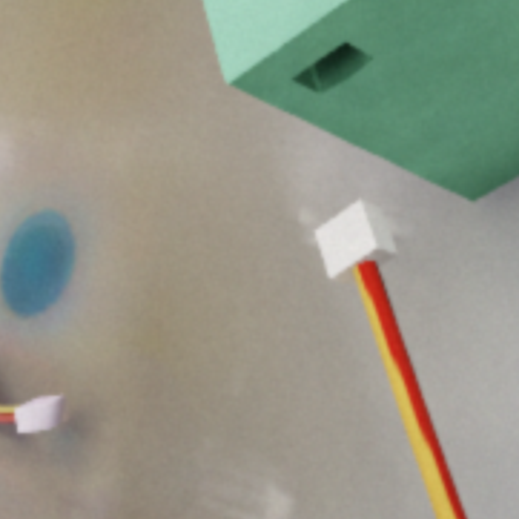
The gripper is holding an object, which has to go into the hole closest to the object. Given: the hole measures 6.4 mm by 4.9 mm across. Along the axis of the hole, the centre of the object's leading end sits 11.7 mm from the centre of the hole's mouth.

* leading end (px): (349, 218)
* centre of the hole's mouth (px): (333, 69)
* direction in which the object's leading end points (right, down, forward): [-0.17, -0.76, 0.63]
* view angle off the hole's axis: 57 degrees
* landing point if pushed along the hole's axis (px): (316, 114)
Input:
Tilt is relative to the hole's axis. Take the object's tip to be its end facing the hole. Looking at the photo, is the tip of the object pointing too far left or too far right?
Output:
It's pointing too far right.
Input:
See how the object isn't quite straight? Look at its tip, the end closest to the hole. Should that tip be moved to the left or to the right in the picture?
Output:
Left
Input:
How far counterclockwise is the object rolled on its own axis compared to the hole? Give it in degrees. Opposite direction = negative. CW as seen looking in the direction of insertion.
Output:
3
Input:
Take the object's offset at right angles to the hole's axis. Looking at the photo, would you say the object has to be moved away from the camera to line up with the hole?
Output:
No
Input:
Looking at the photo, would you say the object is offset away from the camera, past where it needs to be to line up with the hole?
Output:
Yes
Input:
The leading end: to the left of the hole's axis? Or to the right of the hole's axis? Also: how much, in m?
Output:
left, 0.0028 m
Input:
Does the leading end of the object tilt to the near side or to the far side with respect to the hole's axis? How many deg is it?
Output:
far side, 7 degrees
